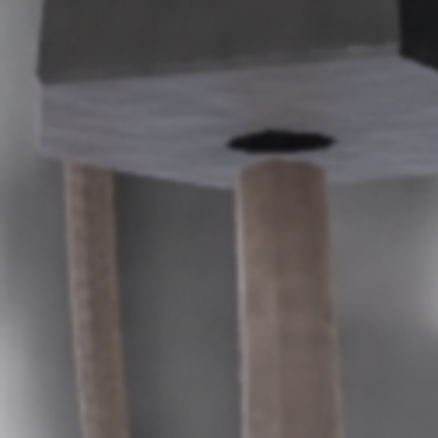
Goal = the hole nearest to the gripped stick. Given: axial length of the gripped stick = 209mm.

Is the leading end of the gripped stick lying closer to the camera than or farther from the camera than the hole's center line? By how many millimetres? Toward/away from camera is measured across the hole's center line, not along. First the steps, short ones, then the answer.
Leading end at [279, 172], hole at [282, 143]
Gap along the axis ≈ 2.2 mm
Pushed straight in, it lands at [279, 144]
Its miss has a component of 1.6 px farther from the camera
Scale that way ≈ 2.82 px/mm
Offset = 1.6 / 2.82 = 0.6 mm
Answer: Farther, 0.6 mm

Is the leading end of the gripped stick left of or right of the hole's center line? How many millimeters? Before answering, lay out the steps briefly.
Leading end at [279, 172], hole at [282, 143]
Gap along the axis ≈ 2.2 mm
Pushed straight in, it lands at [279, 144]
Its miss has a component of 2.8 px left
Scale that way ≈ 12.74 px/mm
Offset = 2.8 / 12.74 = 0.2 mm
Answer: Left, 0.2 mm

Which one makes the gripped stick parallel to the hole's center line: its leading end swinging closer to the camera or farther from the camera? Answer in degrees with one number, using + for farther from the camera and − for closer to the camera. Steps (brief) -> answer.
If it were straight, the gripped stick would be seen about 79° from end-on
It's seen about 72° from end-on
Its back end leans 79 - 72 = 7° closer to the camera, so its leading end points farther from the camera
Answer: -7

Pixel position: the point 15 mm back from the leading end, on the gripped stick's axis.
[286, 364]

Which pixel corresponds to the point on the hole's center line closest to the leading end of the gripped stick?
[282, 171]
